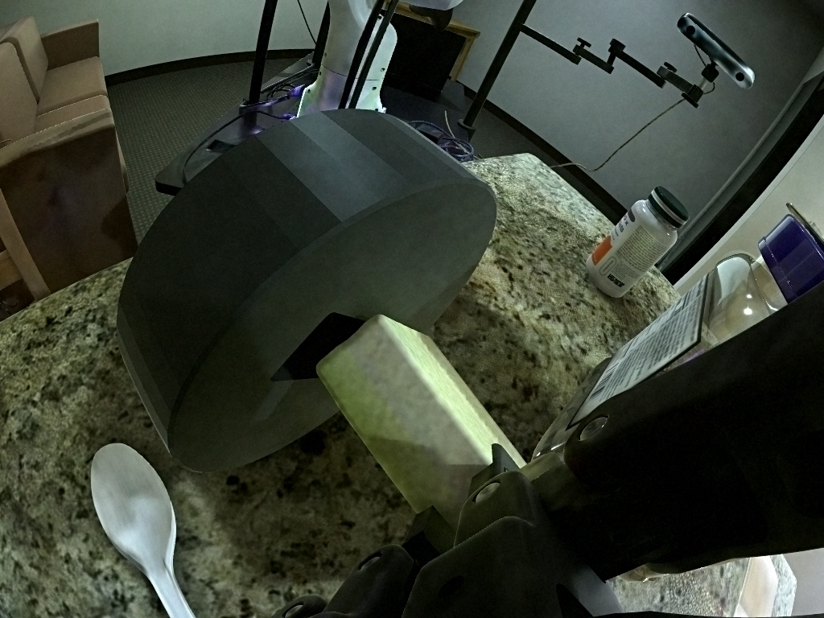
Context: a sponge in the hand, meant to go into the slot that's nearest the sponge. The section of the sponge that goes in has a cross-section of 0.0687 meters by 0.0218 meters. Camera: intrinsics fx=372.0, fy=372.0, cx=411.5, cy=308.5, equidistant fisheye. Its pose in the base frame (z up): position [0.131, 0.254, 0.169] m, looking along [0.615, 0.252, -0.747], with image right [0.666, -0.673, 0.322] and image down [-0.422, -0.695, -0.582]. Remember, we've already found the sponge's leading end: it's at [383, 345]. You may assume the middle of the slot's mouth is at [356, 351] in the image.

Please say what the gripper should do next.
Tilt the sponge's back end 6 degrees to the right, pivoting on its leading end. Shift the sponge 7.4 mm to the left and 7.5 mm toward the viewer. Then slide it straight in.
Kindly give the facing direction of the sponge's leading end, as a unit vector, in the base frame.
[0.09, 0.99, 0.07]
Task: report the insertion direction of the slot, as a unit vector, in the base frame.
[0.00, 1.00, 0.00]
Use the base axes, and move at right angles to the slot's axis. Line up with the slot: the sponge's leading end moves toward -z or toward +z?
+z
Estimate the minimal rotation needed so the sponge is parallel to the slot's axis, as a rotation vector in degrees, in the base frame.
[-4, 0, 5]
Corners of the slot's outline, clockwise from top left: [331, 311], [410, 332], [370, 372], [266, 382]
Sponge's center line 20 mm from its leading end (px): [420, 396]
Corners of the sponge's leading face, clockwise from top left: [309, 364], [376, 309], [427, 334], [387, 366]
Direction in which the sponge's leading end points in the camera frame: [-0.59, -0.77, 0.25]
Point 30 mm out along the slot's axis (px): [424, 426]
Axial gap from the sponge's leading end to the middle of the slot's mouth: 2.4 mm
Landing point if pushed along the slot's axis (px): [378, 340]
